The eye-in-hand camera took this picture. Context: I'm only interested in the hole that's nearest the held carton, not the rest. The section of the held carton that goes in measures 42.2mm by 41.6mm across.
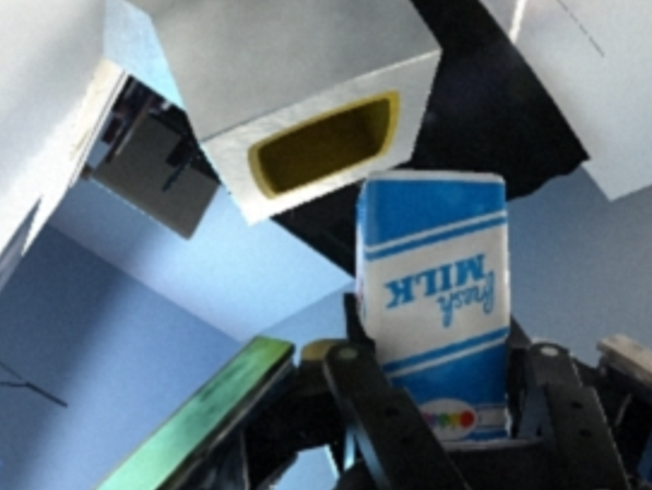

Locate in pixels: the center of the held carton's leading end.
(424, 187)
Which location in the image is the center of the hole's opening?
(326, 150)
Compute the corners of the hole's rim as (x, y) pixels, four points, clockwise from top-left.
(251, 147), (394, 92), (384, 153), (271, 198)
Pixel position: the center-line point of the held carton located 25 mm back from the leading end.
(426, 269)
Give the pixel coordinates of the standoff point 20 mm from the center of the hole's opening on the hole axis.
(353, 206)
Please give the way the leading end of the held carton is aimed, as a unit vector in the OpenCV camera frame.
[0.00, -1.00, 0.01]
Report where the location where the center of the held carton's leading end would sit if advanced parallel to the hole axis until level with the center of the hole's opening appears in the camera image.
(392, 125)
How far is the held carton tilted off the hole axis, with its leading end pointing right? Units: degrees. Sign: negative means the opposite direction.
24
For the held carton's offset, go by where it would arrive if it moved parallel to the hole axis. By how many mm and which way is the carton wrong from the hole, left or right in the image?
21.6 mm right
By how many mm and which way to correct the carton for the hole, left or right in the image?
21.6 mm left
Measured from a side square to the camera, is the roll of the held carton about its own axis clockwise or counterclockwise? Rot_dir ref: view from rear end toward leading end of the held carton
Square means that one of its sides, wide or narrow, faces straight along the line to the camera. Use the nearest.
Clockwise
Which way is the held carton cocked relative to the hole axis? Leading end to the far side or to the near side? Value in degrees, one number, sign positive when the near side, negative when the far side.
0
